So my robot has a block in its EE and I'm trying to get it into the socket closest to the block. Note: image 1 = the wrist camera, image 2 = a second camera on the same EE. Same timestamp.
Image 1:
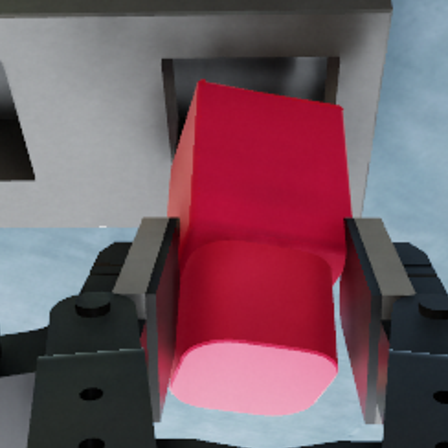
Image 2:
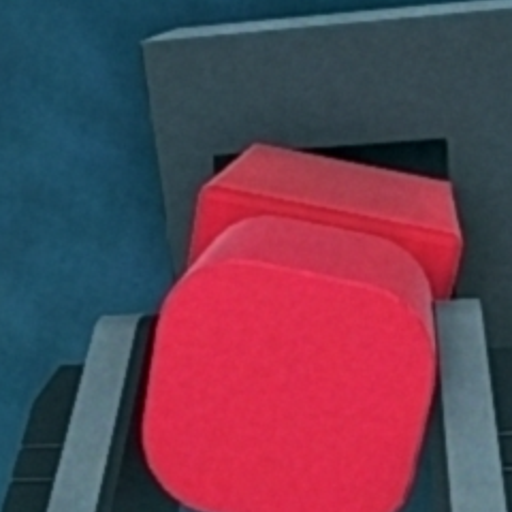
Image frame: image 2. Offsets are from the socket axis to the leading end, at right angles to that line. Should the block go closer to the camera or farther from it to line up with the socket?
Farther
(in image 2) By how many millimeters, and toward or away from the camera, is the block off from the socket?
1.3 mm toward the camera.
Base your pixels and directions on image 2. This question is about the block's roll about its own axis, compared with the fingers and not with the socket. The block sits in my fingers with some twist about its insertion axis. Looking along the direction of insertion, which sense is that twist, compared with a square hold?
Clockwise
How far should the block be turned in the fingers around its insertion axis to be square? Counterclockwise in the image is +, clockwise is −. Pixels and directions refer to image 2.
15°
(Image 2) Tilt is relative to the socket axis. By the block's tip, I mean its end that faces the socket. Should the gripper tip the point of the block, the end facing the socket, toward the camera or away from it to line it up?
Toward the camera
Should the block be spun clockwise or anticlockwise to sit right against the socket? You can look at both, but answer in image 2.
anticlockwise
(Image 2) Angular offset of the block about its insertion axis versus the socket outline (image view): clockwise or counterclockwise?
clockwise
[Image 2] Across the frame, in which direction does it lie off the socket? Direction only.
left
